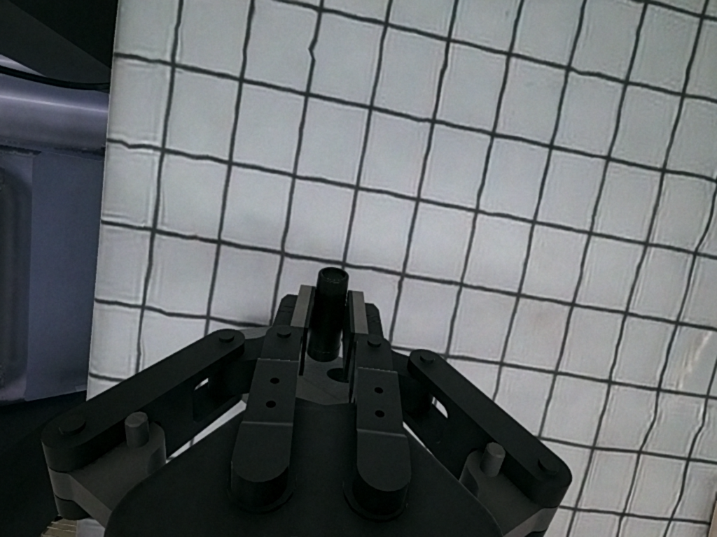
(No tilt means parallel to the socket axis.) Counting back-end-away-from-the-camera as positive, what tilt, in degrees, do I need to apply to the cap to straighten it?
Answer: 21 degrees
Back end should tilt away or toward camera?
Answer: away
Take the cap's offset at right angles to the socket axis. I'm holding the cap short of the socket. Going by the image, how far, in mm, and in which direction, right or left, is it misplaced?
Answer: 12.1 mm, left
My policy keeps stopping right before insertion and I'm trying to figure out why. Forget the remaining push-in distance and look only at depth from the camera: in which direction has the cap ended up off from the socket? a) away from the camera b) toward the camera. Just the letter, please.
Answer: a
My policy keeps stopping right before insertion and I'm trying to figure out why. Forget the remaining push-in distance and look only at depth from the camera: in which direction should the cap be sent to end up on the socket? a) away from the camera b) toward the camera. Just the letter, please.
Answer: b
